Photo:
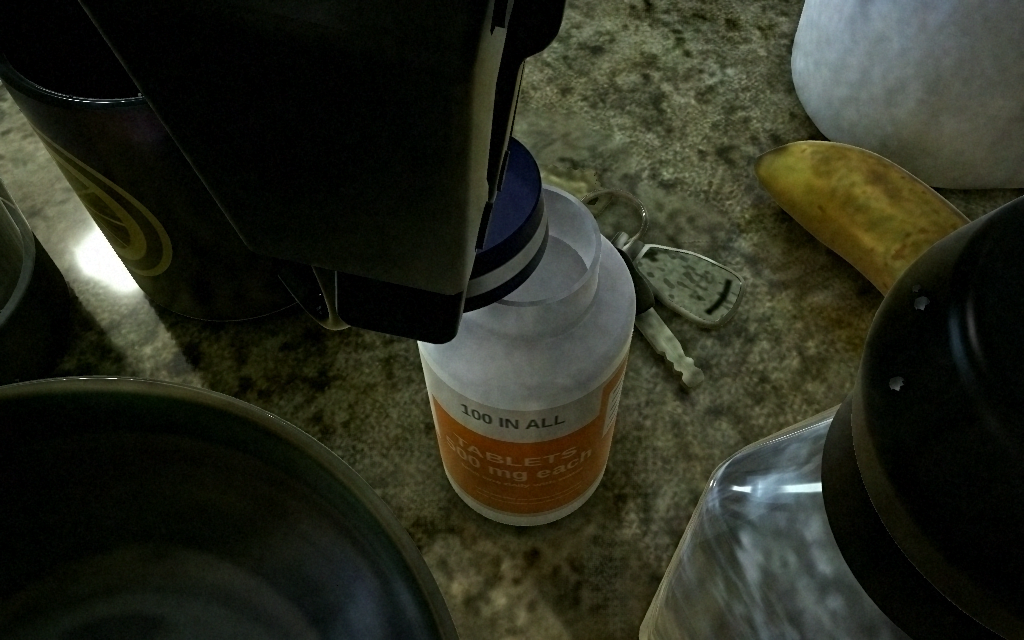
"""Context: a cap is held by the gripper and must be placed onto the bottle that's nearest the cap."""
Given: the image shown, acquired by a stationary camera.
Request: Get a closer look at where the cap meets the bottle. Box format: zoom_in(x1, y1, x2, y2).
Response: zoom_in(170, 30, 640, 500)
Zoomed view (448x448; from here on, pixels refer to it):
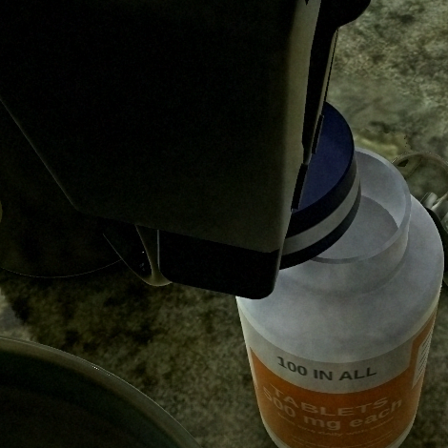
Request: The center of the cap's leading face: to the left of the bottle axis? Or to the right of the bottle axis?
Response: Left
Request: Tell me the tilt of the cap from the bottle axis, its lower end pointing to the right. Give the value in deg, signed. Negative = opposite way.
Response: 4
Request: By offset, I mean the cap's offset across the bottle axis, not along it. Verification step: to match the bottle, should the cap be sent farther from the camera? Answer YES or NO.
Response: YES
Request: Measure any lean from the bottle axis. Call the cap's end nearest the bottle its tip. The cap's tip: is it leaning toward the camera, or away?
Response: toward
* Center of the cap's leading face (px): [263, 198]
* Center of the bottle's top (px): [336, 201]
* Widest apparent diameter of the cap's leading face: 195 px
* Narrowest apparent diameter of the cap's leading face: 140 px
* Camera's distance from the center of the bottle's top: 18.0 cm
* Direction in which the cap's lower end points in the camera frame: [0.08, 0.62, 0.78]
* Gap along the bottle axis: 4.9 mm
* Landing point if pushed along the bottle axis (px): [265, 212]
